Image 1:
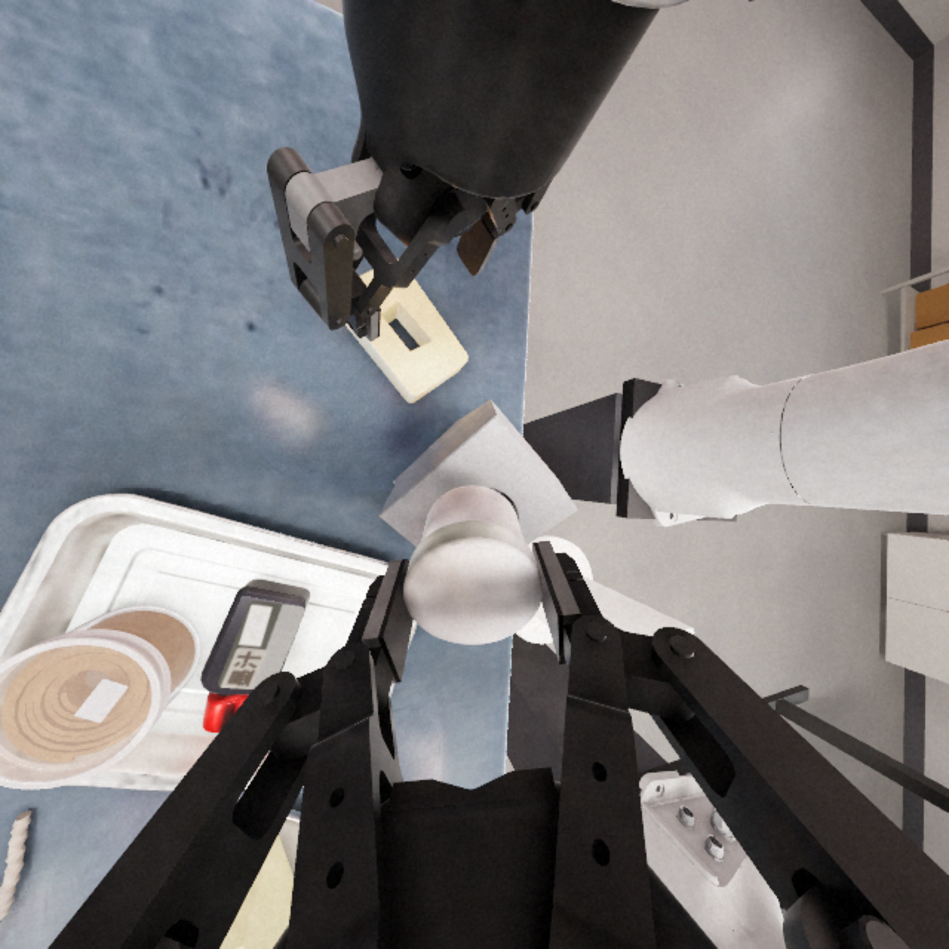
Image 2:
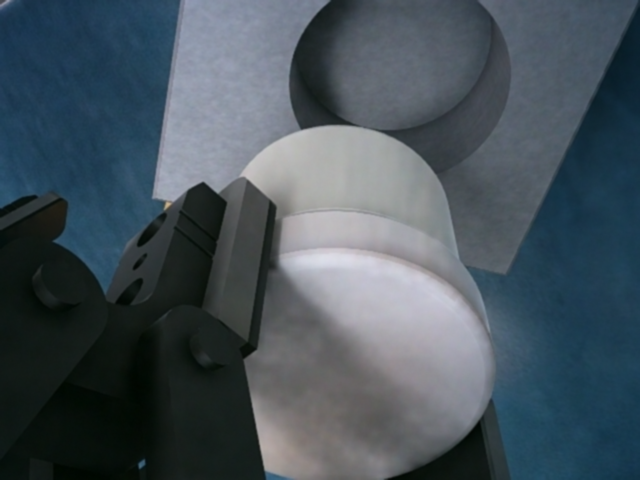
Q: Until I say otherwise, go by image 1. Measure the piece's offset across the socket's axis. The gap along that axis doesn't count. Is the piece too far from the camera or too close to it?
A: Too close to the camera, by 21.1 mm.
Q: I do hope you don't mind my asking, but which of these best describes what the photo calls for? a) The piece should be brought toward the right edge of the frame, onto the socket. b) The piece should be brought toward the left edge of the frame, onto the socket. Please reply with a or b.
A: a
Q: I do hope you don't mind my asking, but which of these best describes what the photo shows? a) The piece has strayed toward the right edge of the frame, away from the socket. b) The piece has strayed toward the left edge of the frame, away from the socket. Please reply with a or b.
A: b
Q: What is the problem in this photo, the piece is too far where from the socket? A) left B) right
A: A
